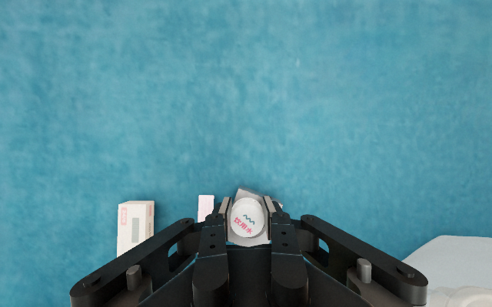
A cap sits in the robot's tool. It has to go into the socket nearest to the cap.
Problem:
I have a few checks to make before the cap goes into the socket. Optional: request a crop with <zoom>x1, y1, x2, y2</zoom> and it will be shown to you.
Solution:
<zoom>200, 160, 310, 270</zoom>
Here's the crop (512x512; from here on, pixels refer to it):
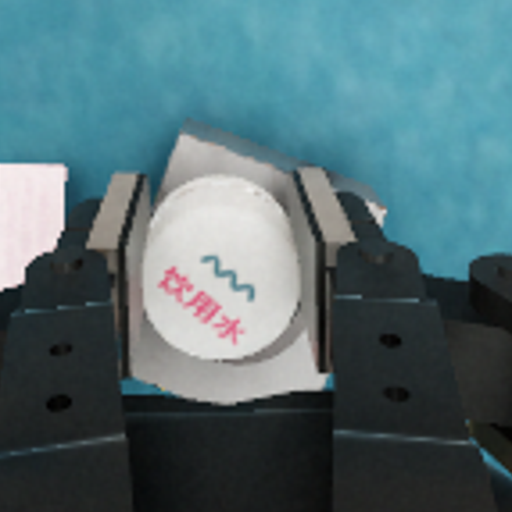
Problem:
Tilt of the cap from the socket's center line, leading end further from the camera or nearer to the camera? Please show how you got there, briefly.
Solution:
If it were straight, the cap would be seen about 18° from end-on
It's seen about 25° from end-on
Its rear end leans 25 - 18 = 7° further from the camera, so its leading end points nearer to the camera
So: Nearer
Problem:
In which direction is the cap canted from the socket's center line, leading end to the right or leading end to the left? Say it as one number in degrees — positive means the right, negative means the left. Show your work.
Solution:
Leading end at [219, 246]
10 mm back along its center line: [220, 269]
If it were straight, that would be at [218, 263]
The difference has a component of 1.5 px to the right
At about 5.13 px/mm, that's 1.5 / 5.13 = 0.3 mm
Its rear end leans asin(0.3 / 10) = 2° that way, so its leading end points to the left
So: -2
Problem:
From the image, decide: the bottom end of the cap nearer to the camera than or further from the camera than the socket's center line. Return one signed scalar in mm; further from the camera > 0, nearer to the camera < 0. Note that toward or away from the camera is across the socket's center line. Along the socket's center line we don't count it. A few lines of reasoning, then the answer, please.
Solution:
Leading end at [219, 246], socket at [240, 288]
Gap along the axis ≈ 4.3 mm
Pushed straight in, it lands at [219, 240]
Its miss has a component of 47.2 px nearer to the camera
Scale that way ≈ 4.73 px/mm
Offset = 47.2 / 4.73 = 10.0 mm
So: -10.0
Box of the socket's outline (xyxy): [164, 211, 315, 364]
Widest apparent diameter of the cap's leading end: 147 px
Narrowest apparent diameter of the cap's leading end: 140 px
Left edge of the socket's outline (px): [164, 286]
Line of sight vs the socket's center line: 20°
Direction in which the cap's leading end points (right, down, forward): [-0.01, -0.08, 1.00]
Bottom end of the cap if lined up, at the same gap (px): [240, 295]
